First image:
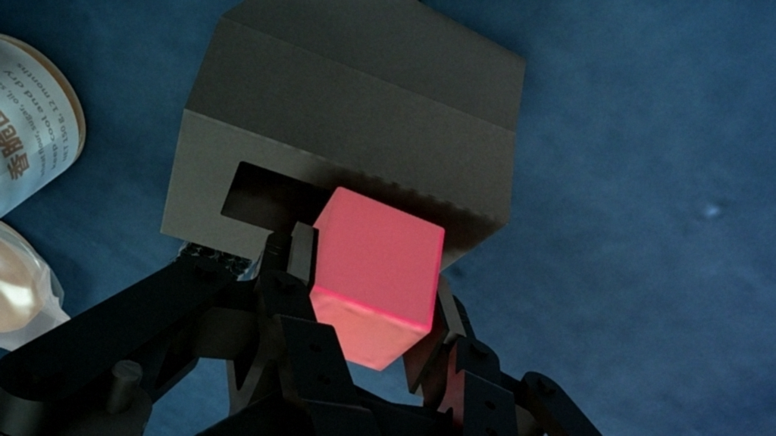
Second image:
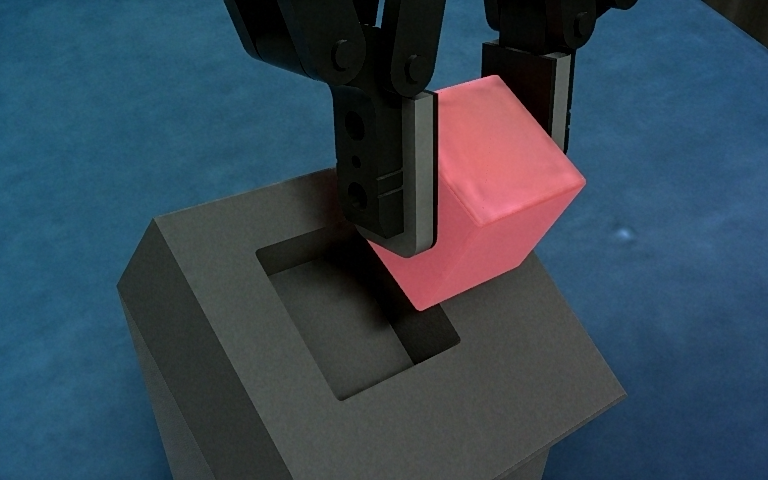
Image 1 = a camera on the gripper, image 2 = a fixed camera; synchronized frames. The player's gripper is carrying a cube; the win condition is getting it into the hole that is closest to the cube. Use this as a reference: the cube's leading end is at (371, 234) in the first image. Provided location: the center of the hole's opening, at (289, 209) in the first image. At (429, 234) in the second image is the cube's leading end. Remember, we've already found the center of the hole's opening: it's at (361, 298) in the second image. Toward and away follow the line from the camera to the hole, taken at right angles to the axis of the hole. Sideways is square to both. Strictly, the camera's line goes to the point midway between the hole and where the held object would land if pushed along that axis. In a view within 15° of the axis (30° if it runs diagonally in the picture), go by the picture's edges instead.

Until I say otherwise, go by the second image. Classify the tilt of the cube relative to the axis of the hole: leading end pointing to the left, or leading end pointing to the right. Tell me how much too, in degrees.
right, 8°

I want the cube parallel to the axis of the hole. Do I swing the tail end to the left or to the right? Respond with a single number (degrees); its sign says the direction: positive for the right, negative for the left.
+8

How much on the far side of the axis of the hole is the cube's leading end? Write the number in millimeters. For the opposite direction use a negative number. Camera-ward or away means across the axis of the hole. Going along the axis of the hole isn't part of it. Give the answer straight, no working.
+27.4

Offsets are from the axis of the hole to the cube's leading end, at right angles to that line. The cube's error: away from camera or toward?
Away from the camera.

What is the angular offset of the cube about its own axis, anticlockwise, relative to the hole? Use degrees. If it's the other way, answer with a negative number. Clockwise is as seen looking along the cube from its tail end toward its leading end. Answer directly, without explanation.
0

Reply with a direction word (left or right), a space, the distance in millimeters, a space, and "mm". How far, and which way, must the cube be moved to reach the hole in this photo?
left 0.8 mm
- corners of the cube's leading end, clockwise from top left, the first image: (338, 183), (446, 227), (398, 276), (302, 240)
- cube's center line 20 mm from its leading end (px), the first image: (359, 287)
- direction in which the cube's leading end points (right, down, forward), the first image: [0.16, -0.79, 0.59]
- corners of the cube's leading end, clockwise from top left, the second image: (336, 200), (440, 164), (519, 266), (417, 314)
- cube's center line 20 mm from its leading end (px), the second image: (461, 186)
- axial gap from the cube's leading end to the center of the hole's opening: 3.6 mm
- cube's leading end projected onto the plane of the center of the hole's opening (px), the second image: (422, 241)
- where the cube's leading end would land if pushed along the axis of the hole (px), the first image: (373, 224)
